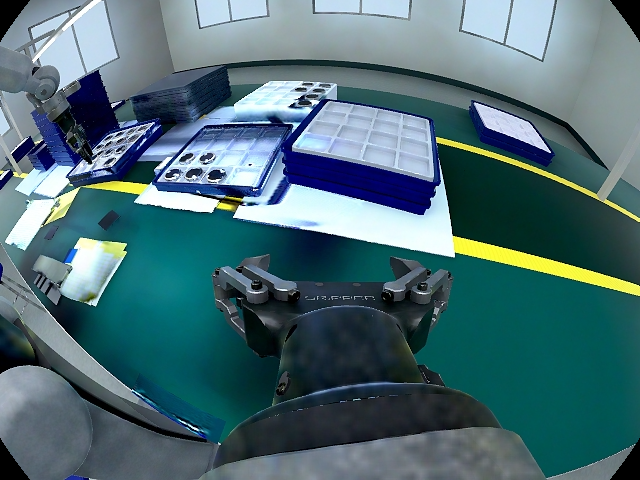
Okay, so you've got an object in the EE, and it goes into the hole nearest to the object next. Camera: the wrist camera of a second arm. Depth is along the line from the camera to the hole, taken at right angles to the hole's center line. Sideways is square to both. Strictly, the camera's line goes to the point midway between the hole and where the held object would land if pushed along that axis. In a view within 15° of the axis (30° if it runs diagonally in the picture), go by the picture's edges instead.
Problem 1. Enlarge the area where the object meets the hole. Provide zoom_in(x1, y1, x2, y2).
zoom_in(40, 110, 140, 210)
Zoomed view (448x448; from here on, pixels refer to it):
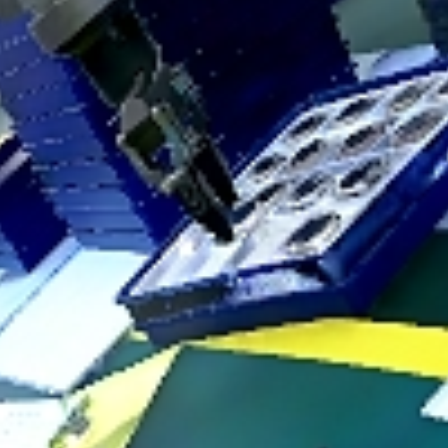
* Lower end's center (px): (239, 230)
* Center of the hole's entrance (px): (261, 242)
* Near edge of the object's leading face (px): (244, 240)
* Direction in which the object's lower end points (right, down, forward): [-0.14, 0.66, 0.74]
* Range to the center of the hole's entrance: 92.7 cm
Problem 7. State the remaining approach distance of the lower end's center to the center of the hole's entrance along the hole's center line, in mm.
Unclear at this size: roughly 0 to 37 mm. A closer look would help.
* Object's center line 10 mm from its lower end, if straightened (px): (233, 219)
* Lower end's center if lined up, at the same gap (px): (251, 223)
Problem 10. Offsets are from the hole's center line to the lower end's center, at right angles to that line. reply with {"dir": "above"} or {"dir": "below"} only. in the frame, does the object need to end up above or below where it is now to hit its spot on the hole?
{"dir": "above"}
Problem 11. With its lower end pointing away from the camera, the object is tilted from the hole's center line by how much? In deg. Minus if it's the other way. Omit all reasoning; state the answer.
5
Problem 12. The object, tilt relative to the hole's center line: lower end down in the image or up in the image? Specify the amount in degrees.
8 degrees down
